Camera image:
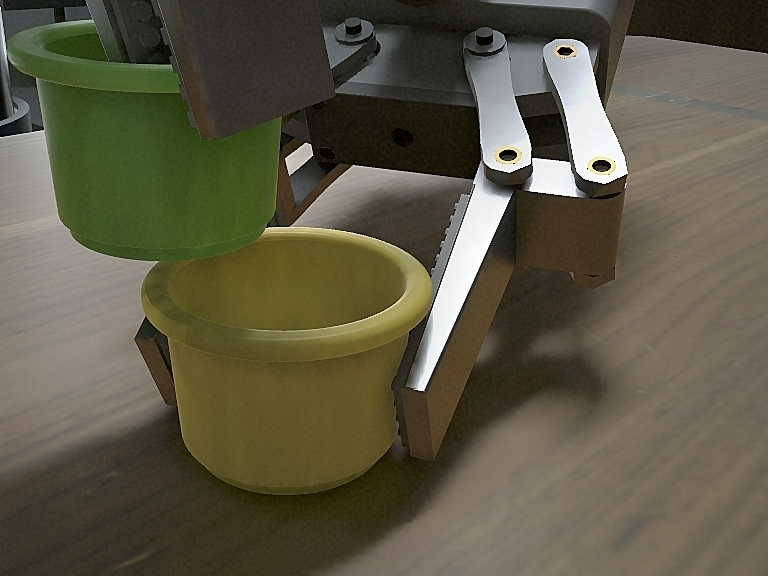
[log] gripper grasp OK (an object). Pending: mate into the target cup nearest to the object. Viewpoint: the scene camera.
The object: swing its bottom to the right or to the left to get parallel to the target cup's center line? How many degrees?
1 degree right

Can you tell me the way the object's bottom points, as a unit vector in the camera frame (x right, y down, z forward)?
[-0.06, 0.91, 0.42]

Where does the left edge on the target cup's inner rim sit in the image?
(166, 280)

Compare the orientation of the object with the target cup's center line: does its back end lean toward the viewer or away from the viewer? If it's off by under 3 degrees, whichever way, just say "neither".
neither

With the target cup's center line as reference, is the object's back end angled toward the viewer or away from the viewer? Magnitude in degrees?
1 degree toward

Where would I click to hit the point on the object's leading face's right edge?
(266, 223)

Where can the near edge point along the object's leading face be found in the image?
(165, 262)

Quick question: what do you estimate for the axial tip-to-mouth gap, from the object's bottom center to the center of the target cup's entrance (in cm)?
0.85

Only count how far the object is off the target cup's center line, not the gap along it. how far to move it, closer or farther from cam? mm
closer, 7.0 mm

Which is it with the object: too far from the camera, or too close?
Too far from the camera, 7.0 mm.

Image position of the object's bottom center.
(170, 224)

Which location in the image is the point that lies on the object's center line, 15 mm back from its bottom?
(166, 147)

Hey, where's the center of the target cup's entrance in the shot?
(288, 276)

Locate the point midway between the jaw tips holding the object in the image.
(230, 98)

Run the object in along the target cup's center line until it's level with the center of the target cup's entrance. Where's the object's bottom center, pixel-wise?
(173, 265)
